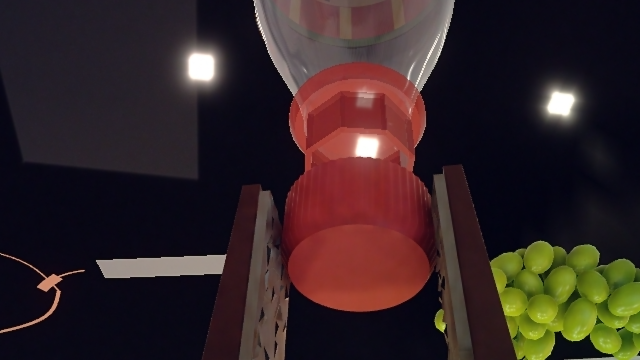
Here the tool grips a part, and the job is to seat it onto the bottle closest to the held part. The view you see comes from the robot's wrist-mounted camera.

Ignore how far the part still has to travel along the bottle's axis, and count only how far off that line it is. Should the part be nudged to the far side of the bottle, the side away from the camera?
No

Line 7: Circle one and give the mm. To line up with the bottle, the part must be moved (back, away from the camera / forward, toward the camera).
Forward, toward the camera, 2.2 mm
